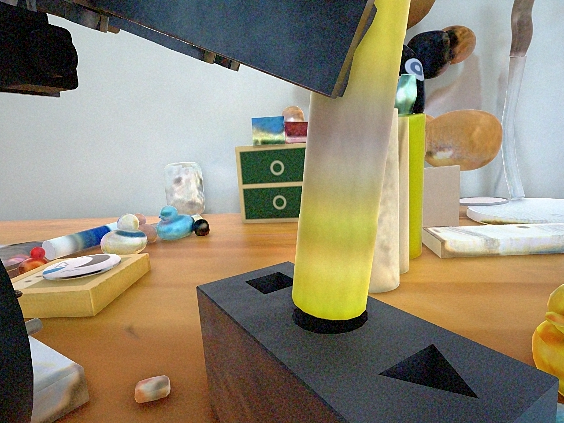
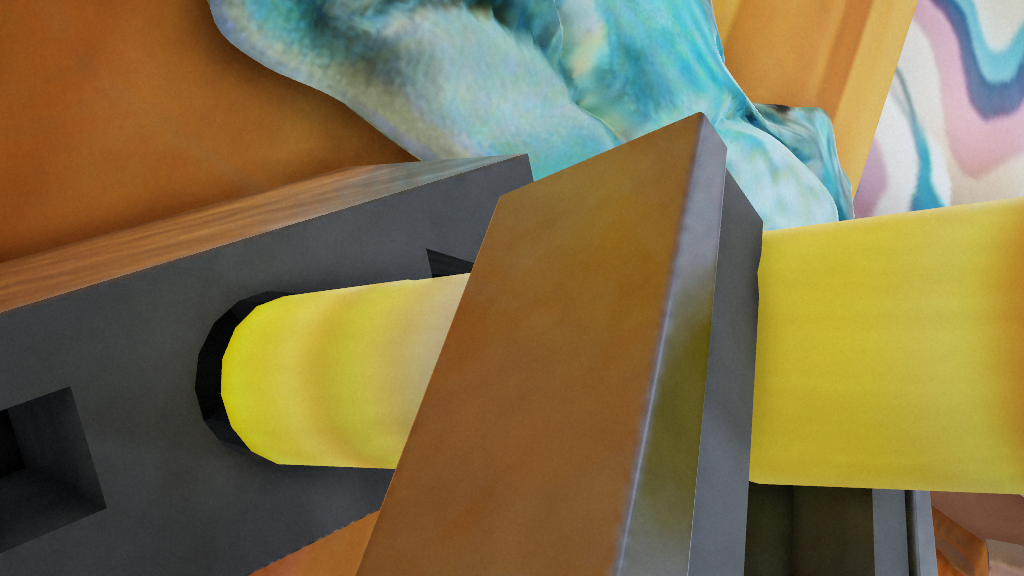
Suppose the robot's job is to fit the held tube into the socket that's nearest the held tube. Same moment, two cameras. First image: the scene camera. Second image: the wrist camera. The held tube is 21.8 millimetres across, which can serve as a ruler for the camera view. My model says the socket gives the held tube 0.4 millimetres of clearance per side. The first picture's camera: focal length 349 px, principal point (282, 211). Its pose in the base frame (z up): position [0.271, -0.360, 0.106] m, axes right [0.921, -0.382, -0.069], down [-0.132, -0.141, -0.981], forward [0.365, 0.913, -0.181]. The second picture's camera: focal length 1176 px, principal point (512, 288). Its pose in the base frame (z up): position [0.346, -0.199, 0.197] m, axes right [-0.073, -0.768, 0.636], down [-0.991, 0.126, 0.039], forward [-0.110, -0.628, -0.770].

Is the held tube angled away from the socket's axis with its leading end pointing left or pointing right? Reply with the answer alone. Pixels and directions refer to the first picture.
Left

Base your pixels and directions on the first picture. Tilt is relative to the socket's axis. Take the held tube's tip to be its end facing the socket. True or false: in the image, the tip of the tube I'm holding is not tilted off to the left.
False

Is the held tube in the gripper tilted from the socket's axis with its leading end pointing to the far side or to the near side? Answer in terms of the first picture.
Far side

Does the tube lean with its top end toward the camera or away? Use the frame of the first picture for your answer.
toward
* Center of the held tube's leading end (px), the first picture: (328, 301)
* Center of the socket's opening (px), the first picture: (329, 314)
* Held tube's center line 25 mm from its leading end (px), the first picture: (337, 221)
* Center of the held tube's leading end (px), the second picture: (292, 380)
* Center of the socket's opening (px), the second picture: (275, 375)
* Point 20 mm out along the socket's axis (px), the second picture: (354, 391)
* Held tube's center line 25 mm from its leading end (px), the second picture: (415, 374)
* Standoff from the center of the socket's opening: 4 mm
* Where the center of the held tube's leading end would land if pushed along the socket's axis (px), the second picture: (276, 376)
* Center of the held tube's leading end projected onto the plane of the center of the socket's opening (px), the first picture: (329, 314)

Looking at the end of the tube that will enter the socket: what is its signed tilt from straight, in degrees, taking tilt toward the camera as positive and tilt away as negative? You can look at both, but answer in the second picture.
3.9°
